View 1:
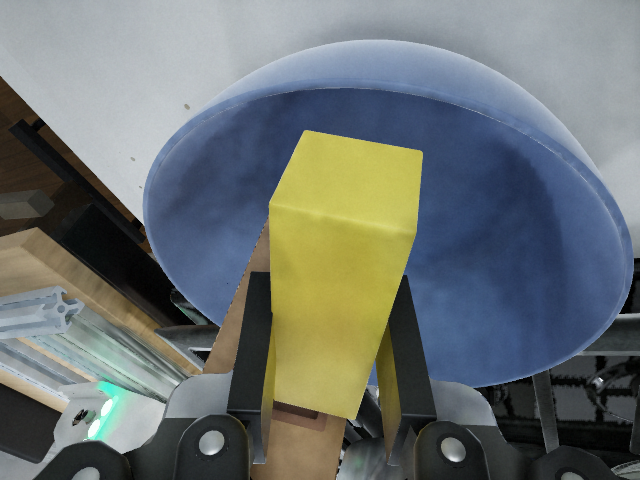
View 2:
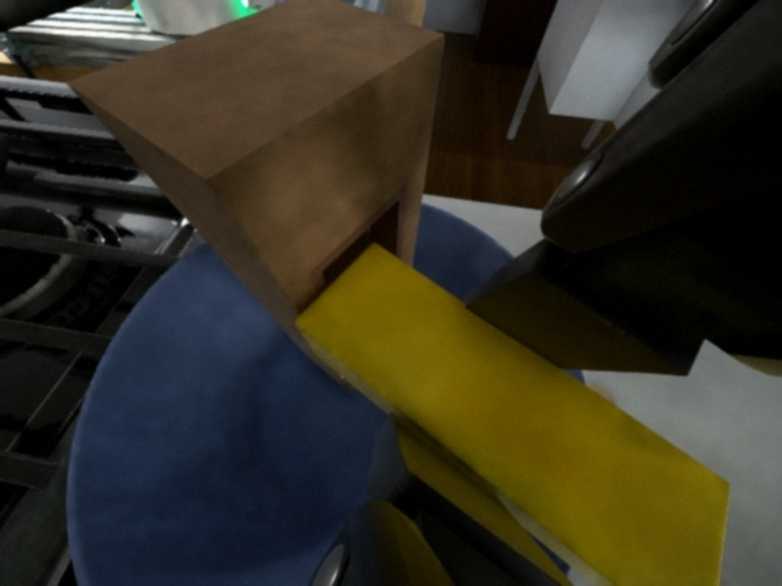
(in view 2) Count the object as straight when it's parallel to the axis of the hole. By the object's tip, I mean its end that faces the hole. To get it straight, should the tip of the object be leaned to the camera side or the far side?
Lean it 5° to the far side.
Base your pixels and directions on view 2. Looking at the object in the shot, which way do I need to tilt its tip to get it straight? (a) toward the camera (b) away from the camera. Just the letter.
b
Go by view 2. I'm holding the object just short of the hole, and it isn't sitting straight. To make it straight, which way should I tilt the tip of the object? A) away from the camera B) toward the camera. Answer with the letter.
A
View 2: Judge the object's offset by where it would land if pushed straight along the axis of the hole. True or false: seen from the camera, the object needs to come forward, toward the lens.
False
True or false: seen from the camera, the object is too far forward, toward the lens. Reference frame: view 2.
True
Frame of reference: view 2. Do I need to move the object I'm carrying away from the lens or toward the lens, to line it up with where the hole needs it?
I need to move it away from the lens.
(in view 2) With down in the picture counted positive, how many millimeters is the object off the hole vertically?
12 mm
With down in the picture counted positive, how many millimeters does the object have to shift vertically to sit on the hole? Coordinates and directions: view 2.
-12 mm
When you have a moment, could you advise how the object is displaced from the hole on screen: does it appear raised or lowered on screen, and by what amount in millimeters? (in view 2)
Lowered, 12 mm
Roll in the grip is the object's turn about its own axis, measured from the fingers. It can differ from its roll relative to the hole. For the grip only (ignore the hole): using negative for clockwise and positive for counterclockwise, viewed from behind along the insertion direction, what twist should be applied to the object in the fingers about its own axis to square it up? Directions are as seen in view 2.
12°
